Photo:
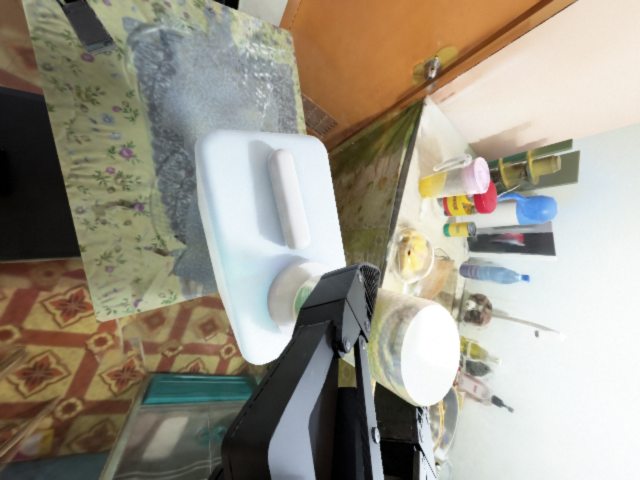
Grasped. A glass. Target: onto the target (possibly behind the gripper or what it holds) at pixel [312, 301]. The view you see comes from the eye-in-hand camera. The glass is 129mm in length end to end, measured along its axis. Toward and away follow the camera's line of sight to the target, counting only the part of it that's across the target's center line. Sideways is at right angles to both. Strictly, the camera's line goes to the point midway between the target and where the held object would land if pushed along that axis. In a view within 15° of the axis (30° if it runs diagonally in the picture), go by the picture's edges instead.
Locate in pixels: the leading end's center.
(321, 305)

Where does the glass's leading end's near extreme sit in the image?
(297, 292)

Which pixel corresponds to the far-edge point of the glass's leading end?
(344, 317)

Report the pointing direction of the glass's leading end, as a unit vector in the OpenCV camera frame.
[-0.47, 0.08, 0.88]

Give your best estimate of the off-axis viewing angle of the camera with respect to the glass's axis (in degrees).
31

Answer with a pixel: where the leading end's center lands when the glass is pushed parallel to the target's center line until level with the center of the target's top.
(310, 299)

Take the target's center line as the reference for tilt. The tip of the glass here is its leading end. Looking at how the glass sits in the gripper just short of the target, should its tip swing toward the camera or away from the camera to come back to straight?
Its tip should swing 5° toward the camera.

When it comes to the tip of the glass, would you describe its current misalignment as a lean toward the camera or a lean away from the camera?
Away

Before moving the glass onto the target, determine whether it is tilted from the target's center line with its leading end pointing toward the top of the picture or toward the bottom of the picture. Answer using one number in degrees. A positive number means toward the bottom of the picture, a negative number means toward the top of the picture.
2

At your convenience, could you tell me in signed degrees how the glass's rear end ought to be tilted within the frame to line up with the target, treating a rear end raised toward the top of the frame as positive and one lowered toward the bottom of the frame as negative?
-2°

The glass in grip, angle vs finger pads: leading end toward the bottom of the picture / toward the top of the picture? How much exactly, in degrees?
0°

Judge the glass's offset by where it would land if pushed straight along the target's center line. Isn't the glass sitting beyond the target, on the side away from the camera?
No

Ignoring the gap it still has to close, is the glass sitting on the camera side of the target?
Yes
